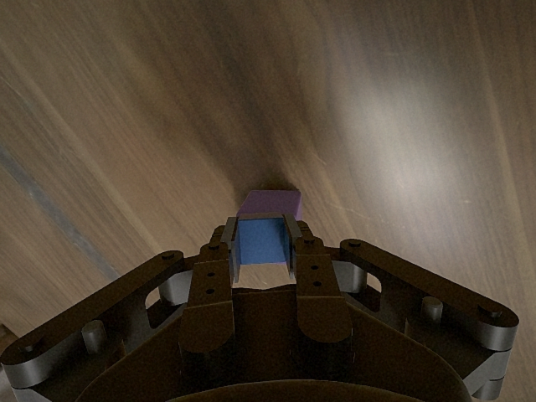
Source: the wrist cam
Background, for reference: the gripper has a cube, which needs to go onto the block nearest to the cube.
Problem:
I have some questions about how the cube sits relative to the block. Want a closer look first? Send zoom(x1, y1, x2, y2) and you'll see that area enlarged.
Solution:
zoom(170, 140, 340, 310)
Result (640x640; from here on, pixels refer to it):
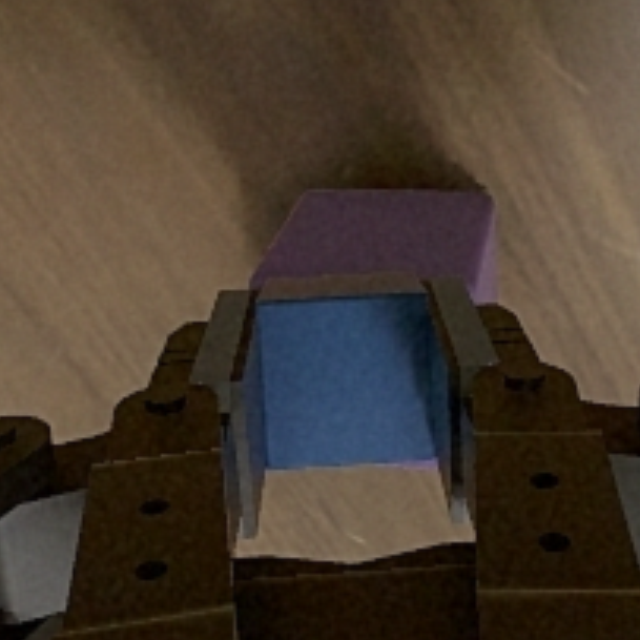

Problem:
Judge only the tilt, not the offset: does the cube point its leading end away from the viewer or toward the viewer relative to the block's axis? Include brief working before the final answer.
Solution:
Leading end at (344, 347)
20 mm back along its center line: (345, 374)
If it were straight, that would be at (315, 418)
The difference has a component of 43.9 px toward the viewer
At about 5.31 px/mm, that's 43.9 / 5.31 = 8.3 mm
Its rear end leans asin(8.3 / 20) = 25° that way, so its leading end points away from the viewer
Answer: away

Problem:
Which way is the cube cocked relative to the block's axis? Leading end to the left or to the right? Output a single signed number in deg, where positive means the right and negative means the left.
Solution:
-6

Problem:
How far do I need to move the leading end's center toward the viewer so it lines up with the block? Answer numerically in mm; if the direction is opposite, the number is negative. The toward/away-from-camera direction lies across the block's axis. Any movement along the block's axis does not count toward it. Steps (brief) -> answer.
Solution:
Leading end at (344, 347), block at (364, 380)
Gap along the axis ≈ 9.8 mm
Pushed straight on, it lands at (356, 317)
Its miss has a component of 56.0 px toward the viewer
Scale that way ≈ 4.57 px/mm
Offset = 56.0 / 4.57 = 12.3 mm
Answer: -12.3

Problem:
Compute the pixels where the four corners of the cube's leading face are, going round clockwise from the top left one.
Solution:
(265, 278), (414, 269), (421, 414), (274, 423)

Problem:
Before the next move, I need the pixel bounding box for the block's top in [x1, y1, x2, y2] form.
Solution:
[246, 280, 477, 476]

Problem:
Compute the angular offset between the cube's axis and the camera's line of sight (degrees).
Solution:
12
